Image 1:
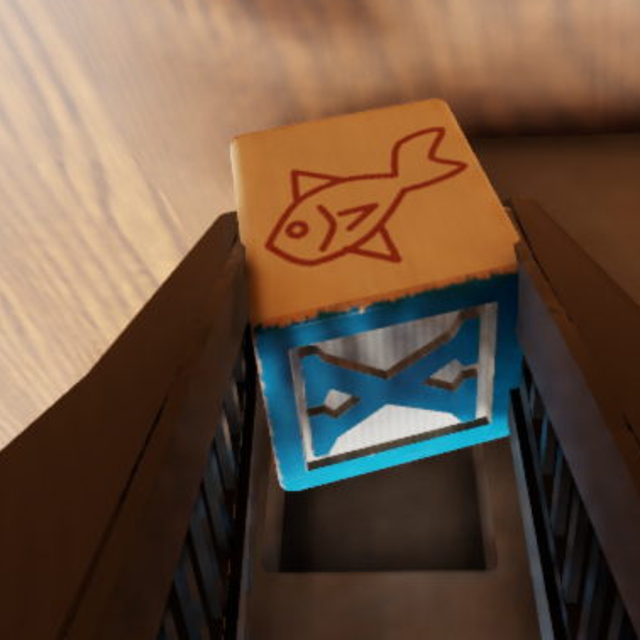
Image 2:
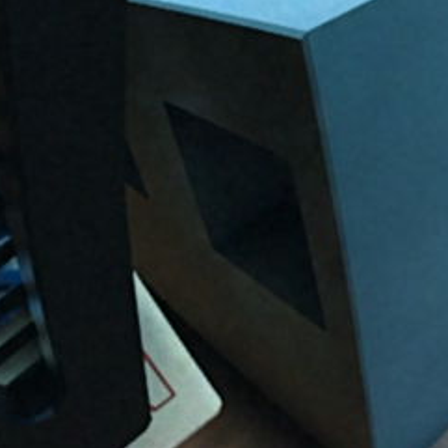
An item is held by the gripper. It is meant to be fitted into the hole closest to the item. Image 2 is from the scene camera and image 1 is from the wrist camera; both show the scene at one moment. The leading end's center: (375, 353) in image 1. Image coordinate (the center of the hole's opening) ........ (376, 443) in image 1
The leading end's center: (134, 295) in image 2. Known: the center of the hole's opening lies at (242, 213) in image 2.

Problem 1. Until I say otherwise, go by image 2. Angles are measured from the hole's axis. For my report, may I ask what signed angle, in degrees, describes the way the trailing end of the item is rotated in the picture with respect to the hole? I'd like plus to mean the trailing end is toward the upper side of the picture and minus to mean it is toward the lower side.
-4°
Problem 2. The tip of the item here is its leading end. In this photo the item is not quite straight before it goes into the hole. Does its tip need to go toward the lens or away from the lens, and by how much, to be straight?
Away from the lens, 3°
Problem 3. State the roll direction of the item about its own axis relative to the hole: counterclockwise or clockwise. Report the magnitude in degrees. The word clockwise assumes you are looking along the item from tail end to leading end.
13 deg counterclockwise
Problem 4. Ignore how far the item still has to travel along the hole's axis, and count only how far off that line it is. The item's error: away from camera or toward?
Away from the camera.
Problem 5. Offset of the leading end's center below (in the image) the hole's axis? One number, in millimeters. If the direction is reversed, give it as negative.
1
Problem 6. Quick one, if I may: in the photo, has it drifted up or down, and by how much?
Down, 1 mm
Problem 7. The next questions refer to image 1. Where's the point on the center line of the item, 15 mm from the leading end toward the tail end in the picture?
(371, 278)
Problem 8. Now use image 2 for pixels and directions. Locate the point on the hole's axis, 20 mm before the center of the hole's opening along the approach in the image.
(132, 285)
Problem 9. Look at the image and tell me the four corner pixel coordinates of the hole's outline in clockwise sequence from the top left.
(161, 98), (289, 159), (327, 333), (212, 248)
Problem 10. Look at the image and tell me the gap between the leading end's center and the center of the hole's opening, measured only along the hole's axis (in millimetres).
20
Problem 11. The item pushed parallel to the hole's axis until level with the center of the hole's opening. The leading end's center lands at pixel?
(243, 223)
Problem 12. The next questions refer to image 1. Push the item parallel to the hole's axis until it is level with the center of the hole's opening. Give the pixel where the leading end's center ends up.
(380, 427)
